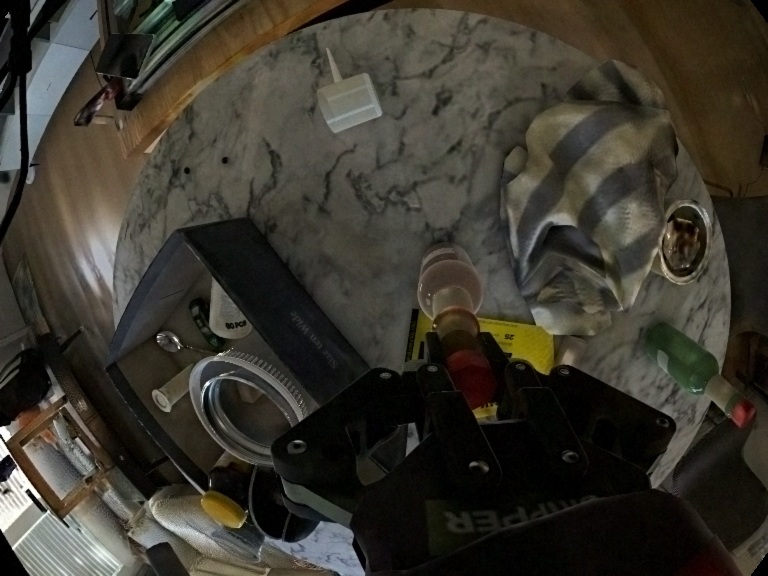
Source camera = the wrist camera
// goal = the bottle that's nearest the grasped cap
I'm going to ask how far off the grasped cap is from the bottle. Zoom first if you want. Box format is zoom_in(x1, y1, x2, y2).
zoom_in(400, 300, 520, 420)
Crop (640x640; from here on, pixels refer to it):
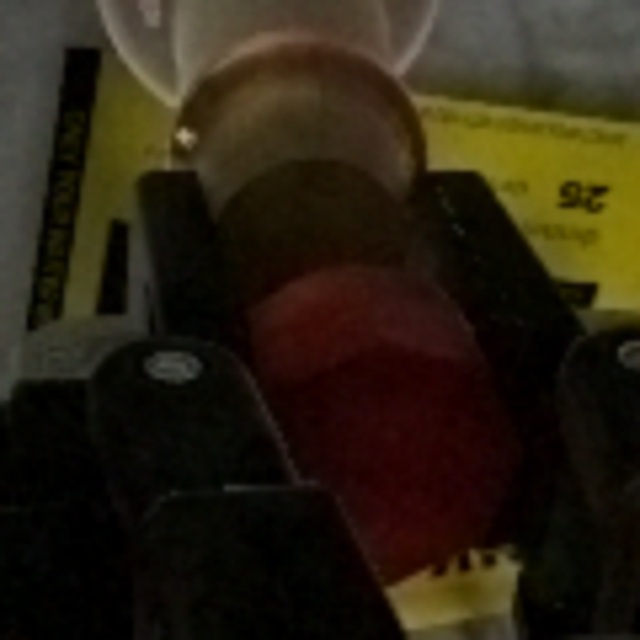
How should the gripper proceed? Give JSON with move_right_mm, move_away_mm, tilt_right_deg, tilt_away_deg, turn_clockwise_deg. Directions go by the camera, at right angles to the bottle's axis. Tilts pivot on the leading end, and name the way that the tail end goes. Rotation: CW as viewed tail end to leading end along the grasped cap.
{"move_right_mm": -1.7, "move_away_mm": -9.1, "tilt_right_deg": -7, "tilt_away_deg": 0, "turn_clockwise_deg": 0}
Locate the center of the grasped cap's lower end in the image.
(347,384)
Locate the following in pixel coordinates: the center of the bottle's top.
(309,250)
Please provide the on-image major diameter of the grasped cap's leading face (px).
270 px
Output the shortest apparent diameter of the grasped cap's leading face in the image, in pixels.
224 px
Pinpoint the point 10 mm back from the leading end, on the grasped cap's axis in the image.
(370,443)
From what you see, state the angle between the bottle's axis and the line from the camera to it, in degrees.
27°
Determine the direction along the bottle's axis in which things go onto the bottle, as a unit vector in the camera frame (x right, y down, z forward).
[0.15, -0.29, 0.95]
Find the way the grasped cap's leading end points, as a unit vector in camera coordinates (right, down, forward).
[0.04, -0.26, 0.97]
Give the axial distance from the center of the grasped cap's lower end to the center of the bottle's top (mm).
8.9 mm
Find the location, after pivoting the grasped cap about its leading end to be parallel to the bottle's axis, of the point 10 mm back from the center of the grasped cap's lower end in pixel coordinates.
(356,447)
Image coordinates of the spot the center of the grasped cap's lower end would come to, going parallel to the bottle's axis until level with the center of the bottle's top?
(340,333)
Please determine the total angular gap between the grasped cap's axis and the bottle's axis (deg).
7°
